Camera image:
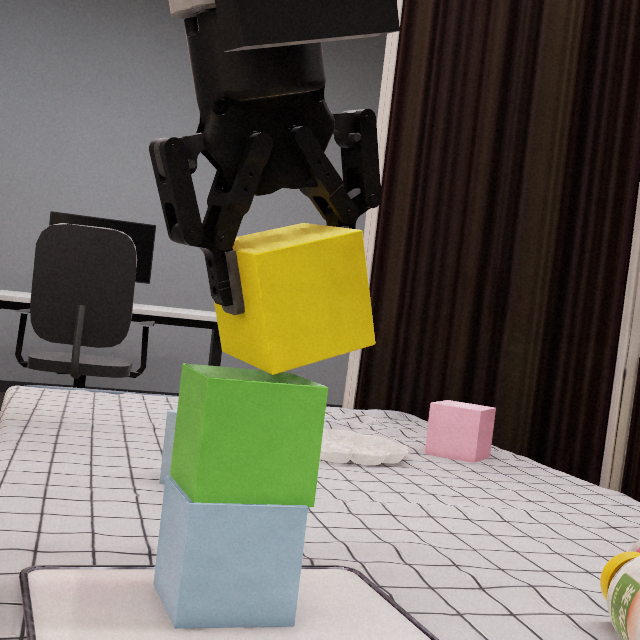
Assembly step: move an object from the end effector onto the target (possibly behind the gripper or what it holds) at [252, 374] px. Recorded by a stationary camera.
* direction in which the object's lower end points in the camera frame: [0.13, 0.96, 0.25]
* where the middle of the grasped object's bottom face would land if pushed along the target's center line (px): (293, 376)
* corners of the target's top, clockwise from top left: (181, 362), (290, 371), (329, 386), (207, 377)
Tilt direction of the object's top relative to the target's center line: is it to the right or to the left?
left
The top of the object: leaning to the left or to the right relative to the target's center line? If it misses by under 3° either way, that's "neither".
left
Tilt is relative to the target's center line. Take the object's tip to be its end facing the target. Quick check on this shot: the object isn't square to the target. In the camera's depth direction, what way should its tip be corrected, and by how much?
Toward the camera, 12.6°
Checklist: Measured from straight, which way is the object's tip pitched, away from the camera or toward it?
The tip is pitched 12.6° away from the camera.
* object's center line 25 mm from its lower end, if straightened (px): (301, 308)
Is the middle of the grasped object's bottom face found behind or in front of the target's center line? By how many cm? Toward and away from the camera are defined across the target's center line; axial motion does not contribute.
Can't tell exactly from this view: probably between 0.80 cm behind and 3.30 cm behind. I'd look again from closer, or from another side.
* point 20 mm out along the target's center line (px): (256, 341)
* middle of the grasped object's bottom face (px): (296, 348)
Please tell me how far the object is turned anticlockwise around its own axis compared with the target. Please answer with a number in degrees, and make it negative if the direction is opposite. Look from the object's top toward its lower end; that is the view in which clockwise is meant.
10.0
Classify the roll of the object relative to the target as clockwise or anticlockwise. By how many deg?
10.0° anticlockwise
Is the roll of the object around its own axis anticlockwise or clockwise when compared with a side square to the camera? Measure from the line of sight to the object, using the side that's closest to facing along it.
anticlockwise
